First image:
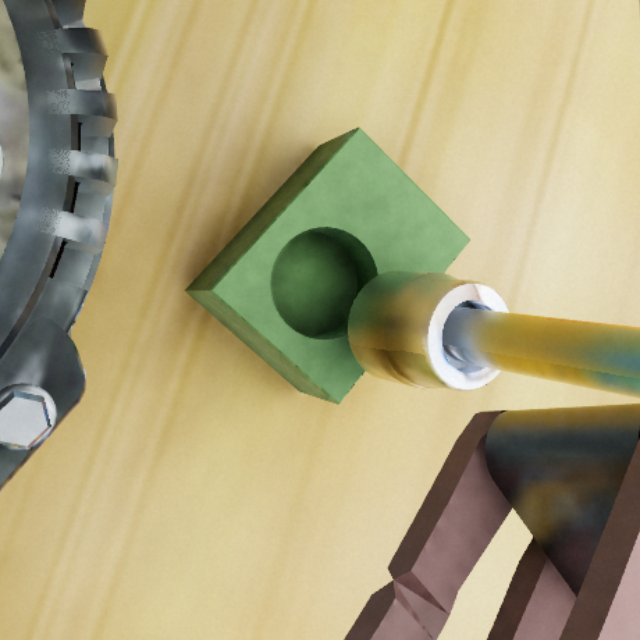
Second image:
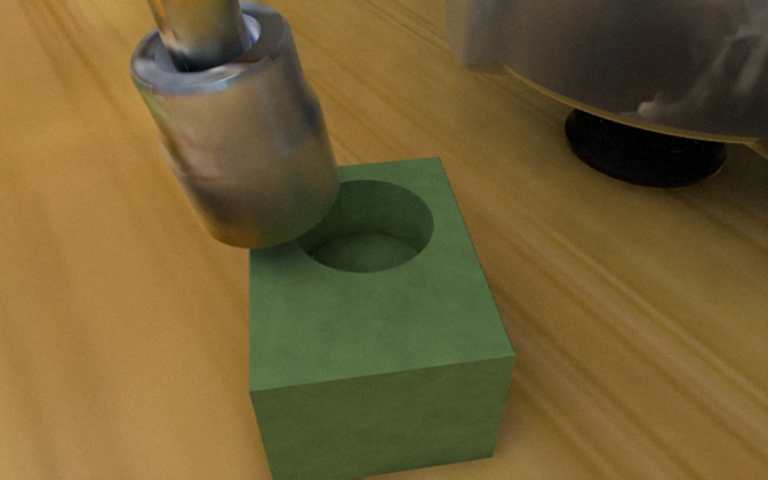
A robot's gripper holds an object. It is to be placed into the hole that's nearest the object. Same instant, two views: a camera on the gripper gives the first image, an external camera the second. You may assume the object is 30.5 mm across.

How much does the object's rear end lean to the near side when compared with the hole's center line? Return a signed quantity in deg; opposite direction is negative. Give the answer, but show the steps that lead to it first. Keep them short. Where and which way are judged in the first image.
Leading end at [394, 325]
50 mm back along its center line: [507, 341]
If it were straight, that would be at [476, 331]
The difference has a component of 32.3 px to the far side
At about 3.79 px/mm, that's 32.3 / 3.79 = 8.5 mm
Its rear end leans asin(8.5 / 50) = 10° that way, so its leading end points to the near side
=> -10

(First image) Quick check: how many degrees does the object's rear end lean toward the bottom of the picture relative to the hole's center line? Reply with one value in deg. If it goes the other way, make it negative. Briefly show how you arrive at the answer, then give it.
Leading end at [394, 325]
50 mm back along its center line: [507, 341]
If it were straight, that would be at [476, 331]
The difference has a component of 9.2 px toward the bottom of the picture
At about 4.33 px/mm, that's 9.2 / 4.33 = 2.1 mm
Its rear end leans asin(2.1 / 50) = 2° that way, so its leading end points toward the top of the picture
=> 2

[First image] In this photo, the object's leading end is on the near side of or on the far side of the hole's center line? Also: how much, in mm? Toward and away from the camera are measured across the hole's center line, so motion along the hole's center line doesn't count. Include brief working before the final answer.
The first image: leading end at [394, 325], hole at [326, 283]
The second image: leading end at [269, 194], hole at [363, 222]
Let g be the gap along the axis, d the offset away from the first image's camera, and s the offset downward in the first image
s ≈ 11.2 mm
In the first image it looks 18.6 mm out along the axis: 0.31 g + 0.95 d - 0.06 s = 18.6
In the second image it looks 6.5 mm out along the axis: 0.75 g - 0.47 d + 0.46 s = 6.5
Solving: g = 12.0 mm, d = 16.4 mm
=> Far side, 16.4 mm

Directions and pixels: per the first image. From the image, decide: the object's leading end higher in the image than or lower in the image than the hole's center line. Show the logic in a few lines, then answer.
Leading end at [394, 325], hole at [326, 283]
Gap along the axis ≈ 12.1 mm
Pushed straight in, it lands at [378, 323]
Its miss has a component of 39.4 px toward the bottom of the picture
Scale that way ≈ 3.5 px/mm
Offset = 39.4 / 3.5 = 11.3 mm
=> Lower
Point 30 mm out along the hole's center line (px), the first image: [362, 281]
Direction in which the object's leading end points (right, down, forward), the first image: [-0.59, 0.03, 0.81]
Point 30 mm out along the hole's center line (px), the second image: [360, 106]
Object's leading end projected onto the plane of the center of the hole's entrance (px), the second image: [276, 237]

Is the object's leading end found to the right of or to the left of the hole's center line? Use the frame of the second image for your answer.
Left

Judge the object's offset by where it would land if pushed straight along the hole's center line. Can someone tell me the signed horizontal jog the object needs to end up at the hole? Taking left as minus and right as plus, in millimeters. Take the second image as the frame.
+19.8 mm
